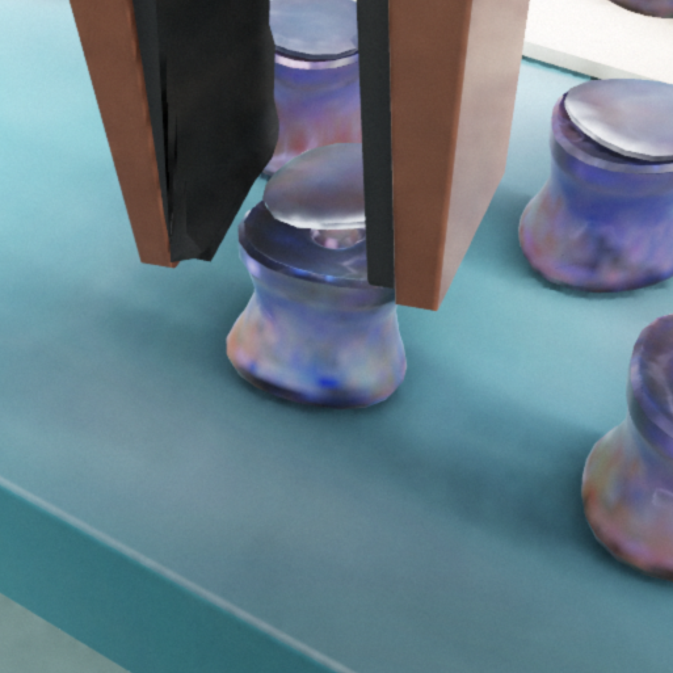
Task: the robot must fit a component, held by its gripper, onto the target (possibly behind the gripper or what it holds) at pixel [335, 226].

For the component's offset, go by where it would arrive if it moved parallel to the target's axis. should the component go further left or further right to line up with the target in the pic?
further left
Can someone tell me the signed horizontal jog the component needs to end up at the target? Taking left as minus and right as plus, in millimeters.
-0.7 mm
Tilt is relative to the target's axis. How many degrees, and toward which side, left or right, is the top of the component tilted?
8 degrees, left
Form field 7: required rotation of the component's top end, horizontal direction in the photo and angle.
Right, 8°
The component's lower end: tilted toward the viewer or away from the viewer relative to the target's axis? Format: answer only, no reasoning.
toward
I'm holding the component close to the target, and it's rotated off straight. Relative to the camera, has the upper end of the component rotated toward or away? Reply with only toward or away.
away
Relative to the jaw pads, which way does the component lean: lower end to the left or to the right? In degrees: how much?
0°
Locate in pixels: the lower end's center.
(346, 190)
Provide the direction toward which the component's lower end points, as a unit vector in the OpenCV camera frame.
[0.15, 0.80, 0.58]
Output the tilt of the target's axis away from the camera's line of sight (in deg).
54°
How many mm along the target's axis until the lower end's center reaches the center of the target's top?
5.4 mm
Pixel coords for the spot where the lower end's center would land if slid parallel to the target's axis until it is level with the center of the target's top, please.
(341, 226)
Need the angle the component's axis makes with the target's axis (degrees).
9°
